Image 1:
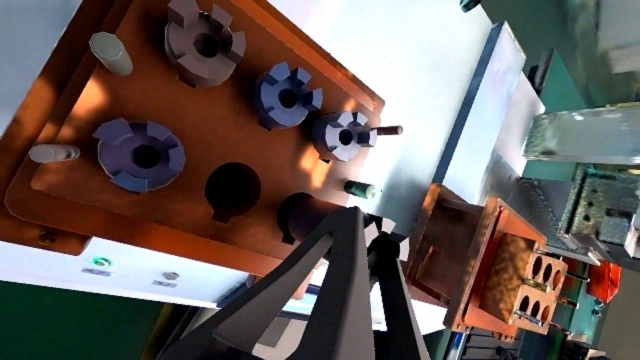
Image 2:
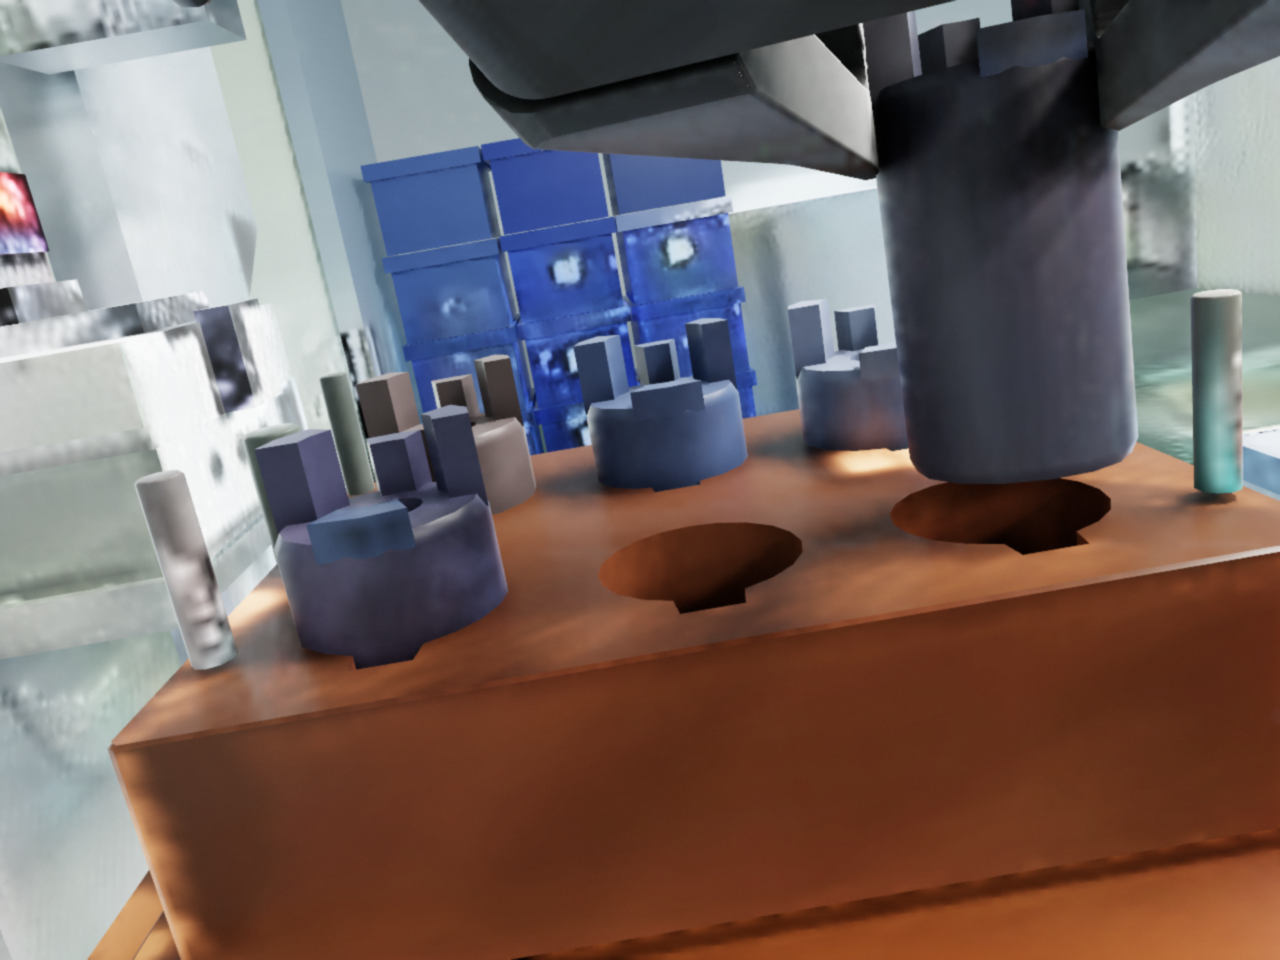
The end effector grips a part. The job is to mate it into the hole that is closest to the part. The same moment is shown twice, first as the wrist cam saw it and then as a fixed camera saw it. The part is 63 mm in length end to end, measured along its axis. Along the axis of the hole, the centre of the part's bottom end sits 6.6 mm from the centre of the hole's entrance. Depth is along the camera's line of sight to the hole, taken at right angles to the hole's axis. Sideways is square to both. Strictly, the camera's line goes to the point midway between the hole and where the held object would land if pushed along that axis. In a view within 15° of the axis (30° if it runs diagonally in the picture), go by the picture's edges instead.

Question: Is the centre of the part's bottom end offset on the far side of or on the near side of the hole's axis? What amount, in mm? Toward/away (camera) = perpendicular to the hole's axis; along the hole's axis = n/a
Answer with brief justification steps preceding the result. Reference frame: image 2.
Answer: Image 2: leading end at (1020, 457), hole at (1005, 510)
Image 1: leading end at (309, 220), hole at (298, 218)
Let g be the gap along the axis, d the offset away from image 2's camera, and s the offset to the right in image 2
s ≈ 2.4 mm
In image 2 it looks 7.3 mm out along the axis: 0.94 g + 0.33 d = 7.3
In image 1 it looks -2.6 mm across the axis (down is positive): -0.97 d + 0.23 s = -2.6
Solving: g = 6.6 mm, d = 3.2 mm
=> Far side, 3.2 mm
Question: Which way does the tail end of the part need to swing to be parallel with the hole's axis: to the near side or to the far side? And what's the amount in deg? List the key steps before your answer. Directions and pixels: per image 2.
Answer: If it were straight, the part would be seen about 74° from end-on
It's seen about 76° from end-on
Its tail end leans 76 - 74 = 2° to the far side, so its leading end points to the near side
=> Near side, 2 deg
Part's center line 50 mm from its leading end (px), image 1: (362, 244)
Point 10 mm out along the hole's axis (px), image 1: (305, 223)
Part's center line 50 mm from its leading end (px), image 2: (984, 81)
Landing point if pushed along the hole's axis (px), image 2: (1023, 501)
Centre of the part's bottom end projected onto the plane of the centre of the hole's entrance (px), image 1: (304, 217)
